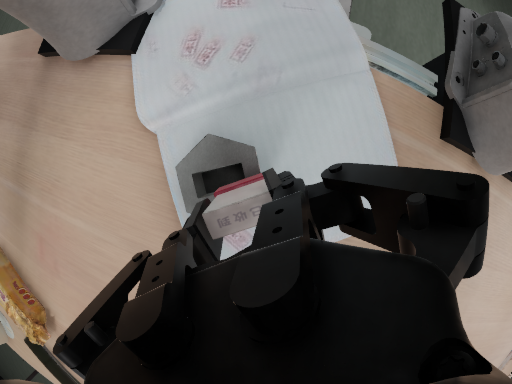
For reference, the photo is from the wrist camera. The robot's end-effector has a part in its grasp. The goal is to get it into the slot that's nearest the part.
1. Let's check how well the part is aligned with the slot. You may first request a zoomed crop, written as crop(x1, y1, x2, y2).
crop(170, 120, 330, 280)
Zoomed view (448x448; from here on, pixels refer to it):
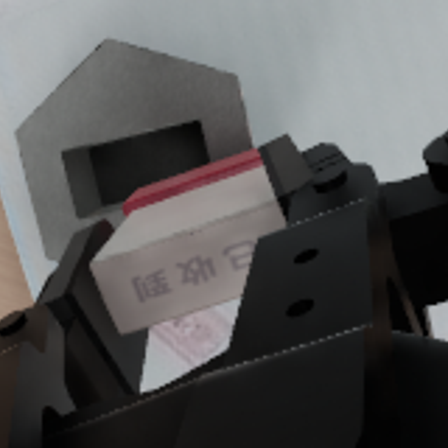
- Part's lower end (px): [214, 199]
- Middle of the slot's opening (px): [136, 169]
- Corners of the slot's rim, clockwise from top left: [60, 151], [199, 116], [216, 188], [77, 220]
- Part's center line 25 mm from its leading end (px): [209, 219]
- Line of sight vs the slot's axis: 11°
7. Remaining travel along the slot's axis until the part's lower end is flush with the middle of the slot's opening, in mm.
Unclear when looking along the axis: about 0 to 15 mm. A side view would settle it.
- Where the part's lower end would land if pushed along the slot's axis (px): [214, 198]
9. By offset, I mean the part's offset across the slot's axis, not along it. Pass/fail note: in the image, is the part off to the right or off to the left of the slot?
Off to the right
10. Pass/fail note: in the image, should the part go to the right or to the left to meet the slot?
To the left
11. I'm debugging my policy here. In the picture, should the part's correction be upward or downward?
Upward
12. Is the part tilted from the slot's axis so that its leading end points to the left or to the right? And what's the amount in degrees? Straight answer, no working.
Left, 1°
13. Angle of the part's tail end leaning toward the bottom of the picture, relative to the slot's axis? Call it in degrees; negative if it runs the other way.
4
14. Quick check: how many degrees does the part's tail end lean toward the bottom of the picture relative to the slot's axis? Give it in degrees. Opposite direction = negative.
4
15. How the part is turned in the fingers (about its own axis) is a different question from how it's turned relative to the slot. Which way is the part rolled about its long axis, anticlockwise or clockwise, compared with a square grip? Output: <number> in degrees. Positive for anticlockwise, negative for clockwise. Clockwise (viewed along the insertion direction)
-6
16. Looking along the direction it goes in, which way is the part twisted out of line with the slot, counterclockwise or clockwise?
It's twisted 6° counterclockwise out of line.
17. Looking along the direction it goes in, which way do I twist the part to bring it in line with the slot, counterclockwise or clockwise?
Twist it 6° clockwise.
